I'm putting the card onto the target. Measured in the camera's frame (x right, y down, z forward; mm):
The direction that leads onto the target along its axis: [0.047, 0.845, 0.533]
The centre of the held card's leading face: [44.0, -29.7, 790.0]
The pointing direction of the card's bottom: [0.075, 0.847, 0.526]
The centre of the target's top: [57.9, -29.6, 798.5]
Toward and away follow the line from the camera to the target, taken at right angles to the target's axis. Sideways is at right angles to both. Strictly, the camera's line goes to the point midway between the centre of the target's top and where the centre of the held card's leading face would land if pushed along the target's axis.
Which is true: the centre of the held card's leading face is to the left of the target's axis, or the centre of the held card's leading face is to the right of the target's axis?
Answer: left
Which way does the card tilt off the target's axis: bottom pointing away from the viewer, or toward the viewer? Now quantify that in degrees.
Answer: 0 deg
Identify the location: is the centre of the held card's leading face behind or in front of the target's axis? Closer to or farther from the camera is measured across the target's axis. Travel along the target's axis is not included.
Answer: in front
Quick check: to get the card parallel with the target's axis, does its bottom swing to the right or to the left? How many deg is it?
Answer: left, 2 deg
